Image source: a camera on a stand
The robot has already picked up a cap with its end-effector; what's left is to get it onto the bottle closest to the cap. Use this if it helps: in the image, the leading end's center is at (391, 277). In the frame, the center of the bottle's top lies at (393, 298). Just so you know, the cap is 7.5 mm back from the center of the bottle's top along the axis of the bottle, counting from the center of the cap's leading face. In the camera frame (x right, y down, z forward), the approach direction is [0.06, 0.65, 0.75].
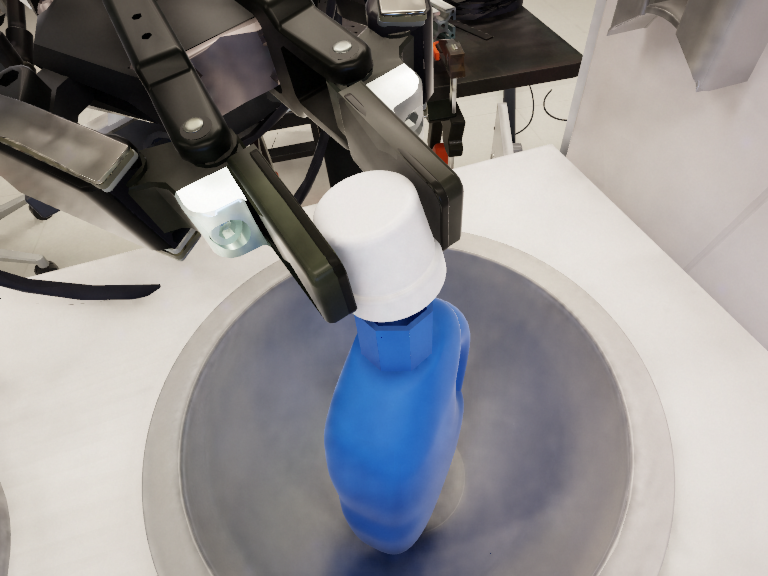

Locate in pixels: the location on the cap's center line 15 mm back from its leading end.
(373, 231)
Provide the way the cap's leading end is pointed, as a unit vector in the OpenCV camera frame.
[0.26, 0.62, 0.74]
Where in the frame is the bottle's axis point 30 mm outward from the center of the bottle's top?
(386, 200)
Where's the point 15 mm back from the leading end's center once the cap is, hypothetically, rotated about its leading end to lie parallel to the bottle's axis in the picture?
(388, 228)
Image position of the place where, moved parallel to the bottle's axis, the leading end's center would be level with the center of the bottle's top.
(393, 298)
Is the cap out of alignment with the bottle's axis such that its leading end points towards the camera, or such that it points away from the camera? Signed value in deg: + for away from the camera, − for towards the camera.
1
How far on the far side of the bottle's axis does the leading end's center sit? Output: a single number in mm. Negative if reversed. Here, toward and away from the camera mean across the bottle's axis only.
0.1
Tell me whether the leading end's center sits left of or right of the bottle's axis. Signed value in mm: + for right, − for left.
0.0
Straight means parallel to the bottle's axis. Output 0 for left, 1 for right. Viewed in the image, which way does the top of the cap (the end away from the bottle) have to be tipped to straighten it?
1
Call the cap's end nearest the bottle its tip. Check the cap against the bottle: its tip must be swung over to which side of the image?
Left
